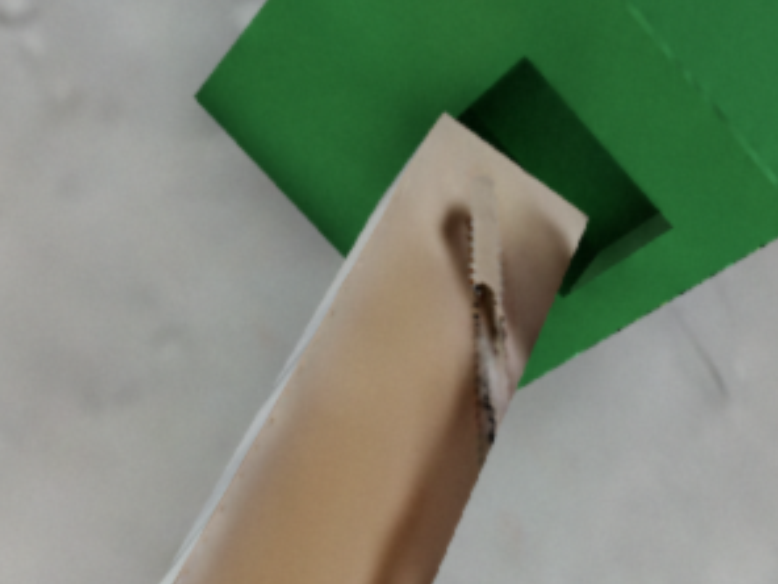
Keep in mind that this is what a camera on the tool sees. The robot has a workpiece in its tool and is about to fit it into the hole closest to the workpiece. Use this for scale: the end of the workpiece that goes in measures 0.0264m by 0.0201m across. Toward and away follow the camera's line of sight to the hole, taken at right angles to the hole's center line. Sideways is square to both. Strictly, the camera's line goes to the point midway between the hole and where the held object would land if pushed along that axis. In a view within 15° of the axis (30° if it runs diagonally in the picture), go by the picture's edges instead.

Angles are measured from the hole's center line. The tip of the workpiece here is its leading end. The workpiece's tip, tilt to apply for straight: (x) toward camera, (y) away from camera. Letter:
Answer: x
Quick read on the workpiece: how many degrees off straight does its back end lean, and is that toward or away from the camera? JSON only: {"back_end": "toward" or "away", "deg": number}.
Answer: {"back_end": "toward", "deg": 7}
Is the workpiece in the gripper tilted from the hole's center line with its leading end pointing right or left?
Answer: Left
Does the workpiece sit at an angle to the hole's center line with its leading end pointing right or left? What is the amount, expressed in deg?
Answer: 8 degrees left
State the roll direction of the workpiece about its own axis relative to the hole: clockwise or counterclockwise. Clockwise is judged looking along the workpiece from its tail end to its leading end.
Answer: Counterclockwise
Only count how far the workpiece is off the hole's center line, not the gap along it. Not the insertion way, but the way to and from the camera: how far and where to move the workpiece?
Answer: 5.1 mm closer to the camera
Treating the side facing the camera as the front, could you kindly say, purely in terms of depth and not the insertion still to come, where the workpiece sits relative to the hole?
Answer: Behind it
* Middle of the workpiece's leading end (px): (483, 206)
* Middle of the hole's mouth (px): (545, 185)
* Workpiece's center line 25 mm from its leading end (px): (425, 309)
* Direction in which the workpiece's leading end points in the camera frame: [0.38, -0.73, 0.56]
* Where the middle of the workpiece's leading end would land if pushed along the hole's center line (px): (504, 182)
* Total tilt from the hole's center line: 10 degrees
